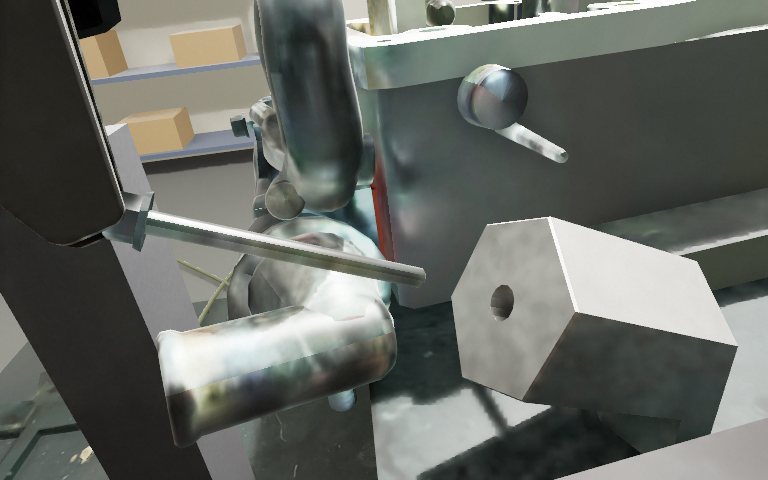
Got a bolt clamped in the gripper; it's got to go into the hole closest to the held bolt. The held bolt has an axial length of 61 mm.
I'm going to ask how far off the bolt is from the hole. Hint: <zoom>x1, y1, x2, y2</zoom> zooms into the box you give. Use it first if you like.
<zoom>330, 110, 650, 430</zoom>
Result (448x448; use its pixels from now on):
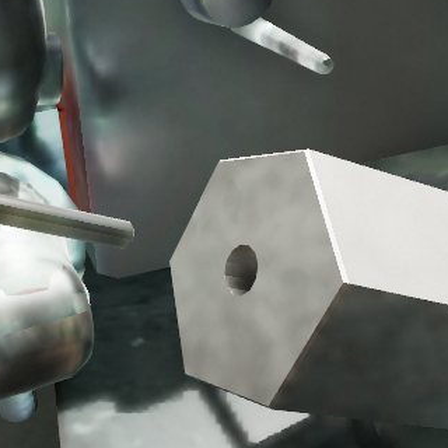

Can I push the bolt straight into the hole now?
No. Shift the bolt 1.7 mm down in the image. Then slide it straight in.
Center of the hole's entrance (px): (240, 270)
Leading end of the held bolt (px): (128, 235)
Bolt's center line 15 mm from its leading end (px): (38, 217)
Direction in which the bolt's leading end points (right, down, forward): [0.90, 0.21, 0.38]
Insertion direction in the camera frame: [0.90, 0.22, 0.38]
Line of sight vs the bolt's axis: 62°
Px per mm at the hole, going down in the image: 6.1
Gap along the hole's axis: 21.5 mm
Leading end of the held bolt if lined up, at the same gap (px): (127, 246)
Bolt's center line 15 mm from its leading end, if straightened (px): (39, 216)
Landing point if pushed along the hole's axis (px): (241, 259)
